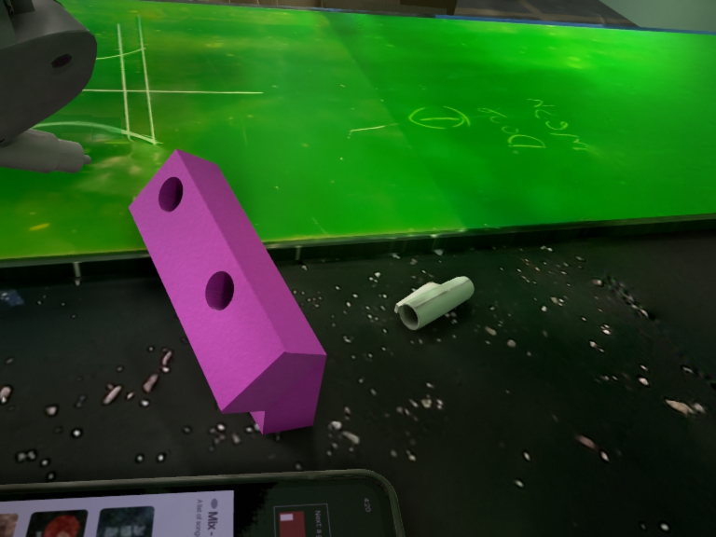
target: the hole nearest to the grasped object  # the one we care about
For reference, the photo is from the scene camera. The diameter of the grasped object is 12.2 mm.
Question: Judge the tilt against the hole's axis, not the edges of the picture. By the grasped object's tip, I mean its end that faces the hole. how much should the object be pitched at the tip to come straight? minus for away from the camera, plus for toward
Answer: +7°

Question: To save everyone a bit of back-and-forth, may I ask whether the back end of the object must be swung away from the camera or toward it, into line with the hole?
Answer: Away

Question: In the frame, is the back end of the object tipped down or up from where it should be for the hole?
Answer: down

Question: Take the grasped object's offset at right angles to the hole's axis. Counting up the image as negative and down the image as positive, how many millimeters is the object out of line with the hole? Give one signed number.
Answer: -3 mm

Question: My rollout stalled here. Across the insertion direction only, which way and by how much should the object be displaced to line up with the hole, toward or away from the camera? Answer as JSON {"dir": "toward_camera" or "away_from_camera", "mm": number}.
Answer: {"dir": "toward_camera", "mm": 2}

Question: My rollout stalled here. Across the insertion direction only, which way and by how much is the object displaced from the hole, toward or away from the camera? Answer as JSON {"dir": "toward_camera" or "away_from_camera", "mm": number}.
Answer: {"dir": "away_from_camera", "mm": 2}
